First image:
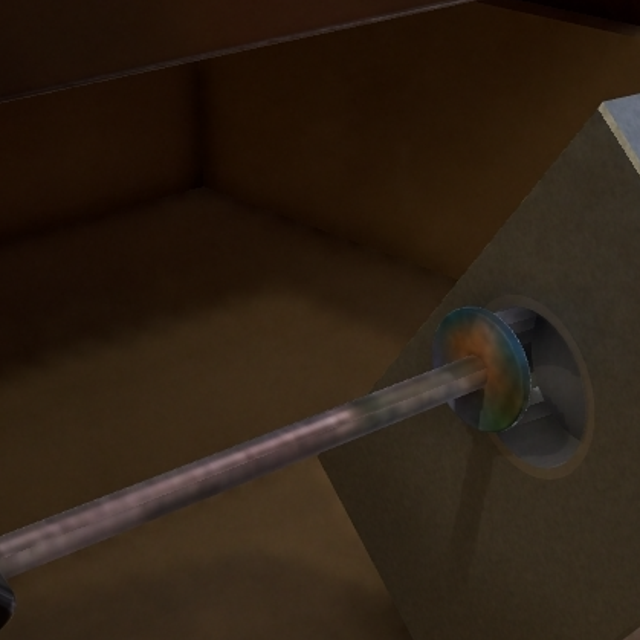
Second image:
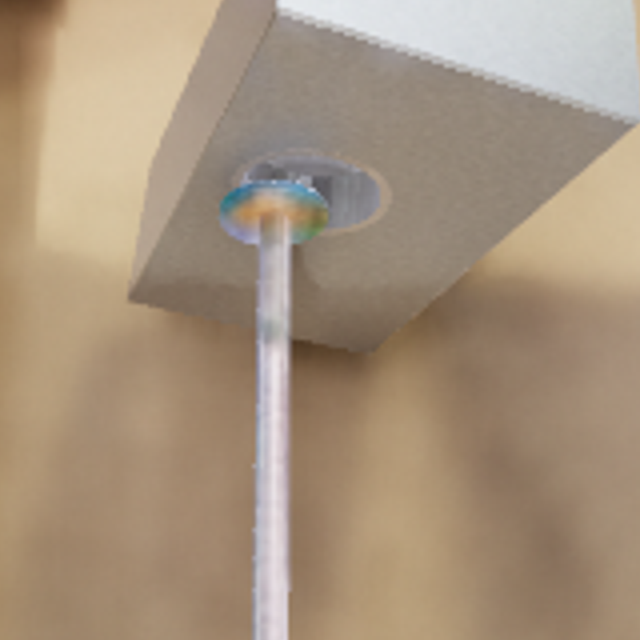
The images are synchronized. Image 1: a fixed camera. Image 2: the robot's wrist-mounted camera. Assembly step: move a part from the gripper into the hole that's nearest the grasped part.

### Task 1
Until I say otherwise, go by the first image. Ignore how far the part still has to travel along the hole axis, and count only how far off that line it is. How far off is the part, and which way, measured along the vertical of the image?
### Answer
4.6 mm toward the top
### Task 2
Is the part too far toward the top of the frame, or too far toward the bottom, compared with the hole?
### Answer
Too far toward the top
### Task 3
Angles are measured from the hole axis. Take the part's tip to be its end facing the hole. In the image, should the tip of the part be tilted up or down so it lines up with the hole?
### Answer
down
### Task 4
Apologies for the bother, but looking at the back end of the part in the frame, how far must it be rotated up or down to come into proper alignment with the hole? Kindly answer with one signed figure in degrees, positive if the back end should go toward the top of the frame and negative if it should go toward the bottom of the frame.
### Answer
+3°
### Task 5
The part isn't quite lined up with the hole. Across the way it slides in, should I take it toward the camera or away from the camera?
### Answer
toward
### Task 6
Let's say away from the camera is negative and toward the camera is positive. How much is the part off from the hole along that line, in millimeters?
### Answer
-3.9 mm
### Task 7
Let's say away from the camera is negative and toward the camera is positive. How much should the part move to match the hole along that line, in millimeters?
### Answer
+3.9 mm
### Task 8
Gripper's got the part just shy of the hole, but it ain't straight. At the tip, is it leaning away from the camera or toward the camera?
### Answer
Away
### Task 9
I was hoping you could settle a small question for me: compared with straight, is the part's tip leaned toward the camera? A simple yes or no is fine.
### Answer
No
